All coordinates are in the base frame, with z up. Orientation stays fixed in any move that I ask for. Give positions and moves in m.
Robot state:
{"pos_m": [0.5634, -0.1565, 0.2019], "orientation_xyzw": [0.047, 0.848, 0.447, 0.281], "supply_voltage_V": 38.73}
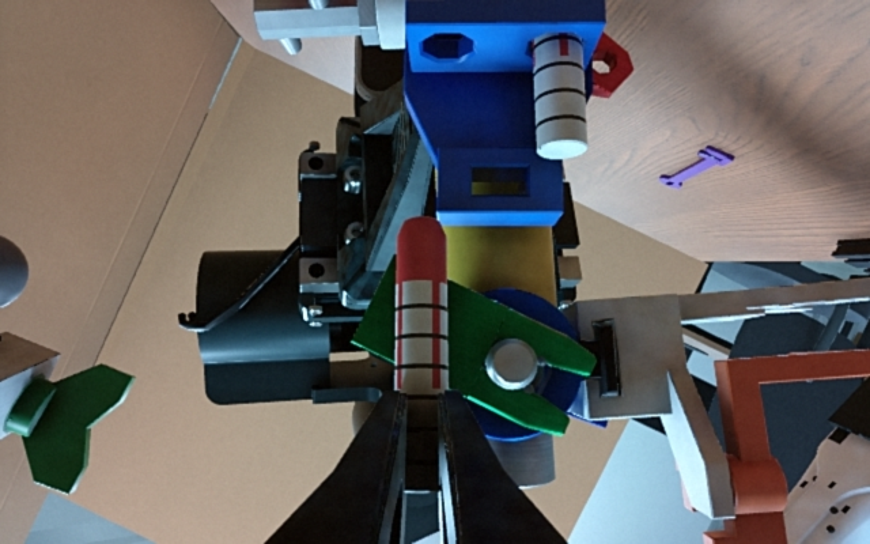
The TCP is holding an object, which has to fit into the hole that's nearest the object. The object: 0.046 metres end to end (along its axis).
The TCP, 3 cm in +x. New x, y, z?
[0.5934, -0.1565, 0.2019]
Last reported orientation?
[0.047, 0.848, 0.447, 0.281]
